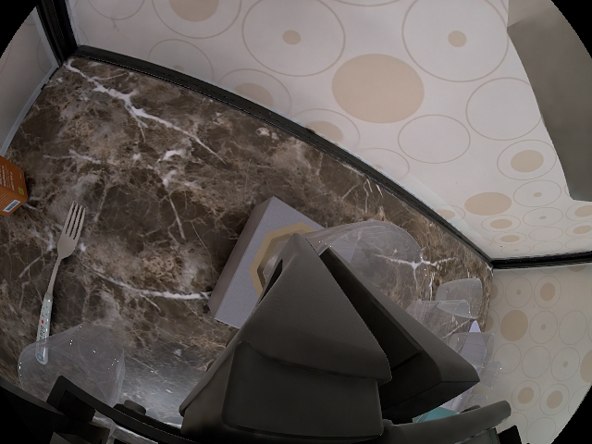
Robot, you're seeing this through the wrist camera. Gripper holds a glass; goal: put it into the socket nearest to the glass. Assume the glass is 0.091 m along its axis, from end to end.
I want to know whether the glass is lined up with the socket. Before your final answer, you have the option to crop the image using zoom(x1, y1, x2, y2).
zoom(200, 200, 350, 350)
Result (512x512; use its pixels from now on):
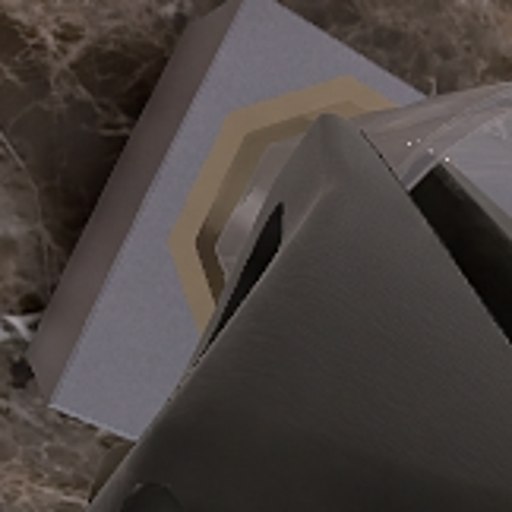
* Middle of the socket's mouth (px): (339, 248)
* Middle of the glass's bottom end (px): (354, 253)
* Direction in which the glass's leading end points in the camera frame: [-0.31, 0.00, 0.95]
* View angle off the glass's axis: 23.7°
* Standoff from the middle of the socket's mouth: 8.8 mm
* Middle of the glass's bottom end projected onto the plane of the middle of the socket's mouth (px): (337, 250)

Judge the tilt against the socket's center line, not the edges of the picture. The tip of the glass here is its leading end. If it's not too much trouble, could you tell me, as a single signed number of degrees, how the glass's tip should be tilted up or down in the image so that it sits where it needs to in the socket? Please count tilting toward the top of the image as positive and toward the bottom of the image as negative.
-8.7°

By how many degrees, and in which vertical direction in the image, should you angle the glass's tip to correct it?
8.7° down

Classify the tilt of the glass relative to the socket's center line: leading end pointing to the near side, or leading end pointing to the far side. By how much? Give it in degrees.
6.5° to the far side

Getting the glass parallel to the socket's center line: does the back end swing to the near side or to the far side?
Far side
